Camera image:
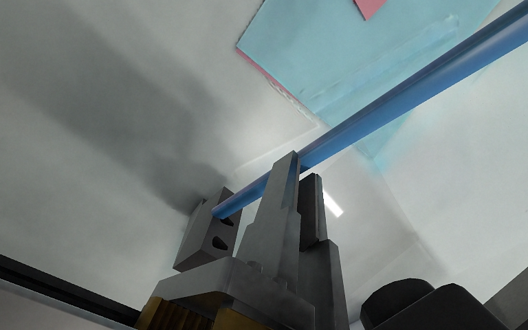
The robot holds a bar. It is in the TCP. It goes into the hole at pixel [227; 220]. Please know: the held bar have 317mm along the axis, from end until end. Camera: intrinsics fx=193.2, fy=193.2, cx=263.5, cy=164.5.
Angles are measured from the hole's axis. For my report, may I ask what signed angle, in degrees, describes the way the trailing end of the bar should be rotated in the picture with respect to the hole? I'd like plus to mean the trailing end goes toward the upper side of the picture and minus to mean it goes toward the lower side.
+4°

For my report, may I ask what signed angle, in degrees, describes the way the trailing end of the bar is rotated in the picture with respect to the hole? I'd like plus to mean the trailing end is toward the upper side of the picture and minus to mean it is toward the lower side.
-4°

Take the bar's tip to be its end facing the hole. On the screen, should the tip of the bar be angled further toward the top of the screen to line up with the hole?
No

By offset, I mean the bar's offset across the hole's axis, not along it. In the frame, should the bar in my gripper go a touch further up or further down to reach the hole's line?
down

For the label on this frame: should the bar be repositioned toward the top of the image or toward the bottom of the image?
Bottom

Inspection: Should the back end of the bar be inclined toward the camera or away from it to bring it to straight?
The back end should be inclined 6° away from the camera.

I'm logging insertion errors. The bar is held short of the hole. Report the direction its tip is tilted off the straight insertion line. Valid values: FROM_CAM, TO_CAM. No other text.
FROM_CAM

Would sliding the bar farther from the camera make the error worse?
No

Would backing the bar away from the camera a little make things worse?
No

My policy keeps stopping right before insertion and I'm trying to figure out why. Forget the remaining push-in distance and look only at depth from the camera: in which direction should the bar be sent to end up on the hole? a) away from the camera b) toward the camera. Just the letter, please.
a
